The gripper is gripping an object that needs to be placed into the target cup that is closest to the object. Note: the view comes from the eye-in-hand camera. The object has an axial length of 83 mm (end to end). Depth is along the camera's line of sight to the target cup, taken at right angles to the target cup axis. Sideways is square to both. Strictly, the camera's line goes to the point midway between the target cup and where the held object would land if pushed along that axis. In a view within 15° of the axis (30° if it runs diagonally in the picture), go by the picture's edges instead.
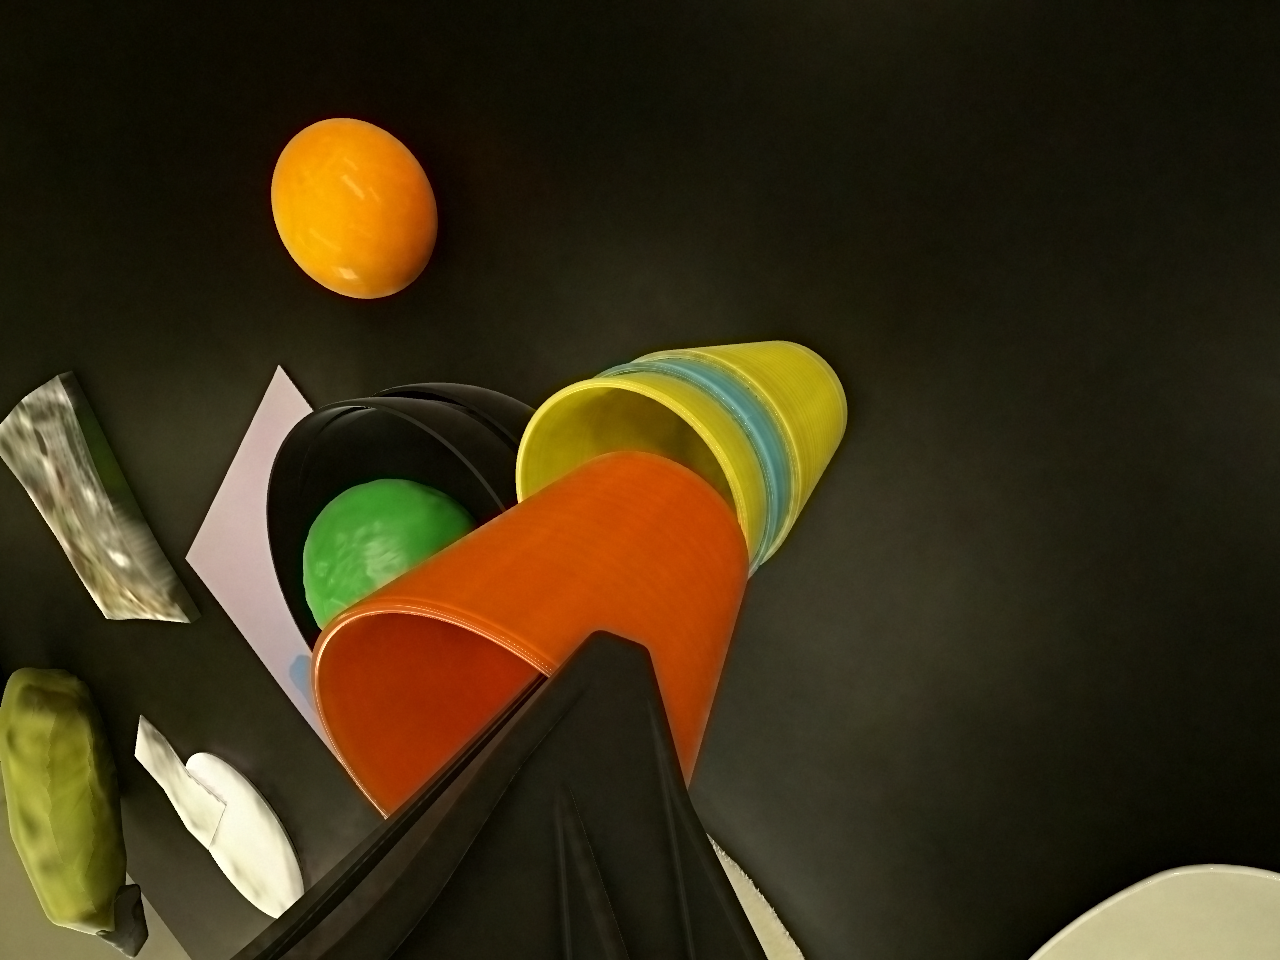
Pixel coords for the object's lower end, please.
[652, 540]
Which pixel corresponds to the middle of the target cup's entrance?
[621, 512]
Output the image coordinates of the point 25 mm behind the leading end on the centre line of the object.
[610, 595]
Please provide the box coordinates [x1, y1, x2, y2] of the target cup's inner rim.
[522, 387, 737, 626]
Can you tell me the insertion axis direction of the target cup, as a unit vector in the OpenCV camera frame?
[0.52, -0.32, 0.79]
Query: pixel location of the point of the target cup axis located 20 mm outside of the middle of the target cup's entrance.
[581, 537]
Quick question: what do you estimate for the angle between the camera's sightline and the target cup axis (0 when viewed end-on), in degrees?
39.8
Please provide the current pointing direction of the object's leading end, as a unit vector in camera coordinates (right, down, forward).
[0.42, -0.47, 0.78]
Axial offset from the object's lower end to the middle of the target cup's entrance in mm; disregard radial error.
11.5 mm
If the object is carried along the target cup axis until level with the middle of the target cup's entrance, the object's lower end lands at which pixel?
[673, 524]
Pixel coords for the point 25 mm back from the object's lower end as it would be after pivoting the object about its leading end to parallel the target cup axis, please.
[599, 579]
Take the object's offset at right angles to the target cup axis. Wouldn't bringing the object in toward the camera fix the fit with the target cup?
No
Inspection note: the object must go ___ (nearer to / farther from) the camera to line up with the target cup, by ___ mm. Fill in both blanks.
Farther from, 12.7 mm
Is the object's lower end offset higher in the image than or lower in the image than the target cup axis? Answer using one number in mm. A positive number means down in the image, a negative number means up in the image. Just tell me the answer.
11.2
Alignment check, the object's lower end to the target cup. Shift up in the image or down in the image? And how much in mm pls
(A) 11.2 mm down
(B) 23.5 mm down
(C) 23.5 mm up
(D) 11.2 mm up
D
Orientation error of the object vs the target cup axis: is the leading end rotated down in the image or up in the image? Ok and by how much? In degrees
10.7 deg up
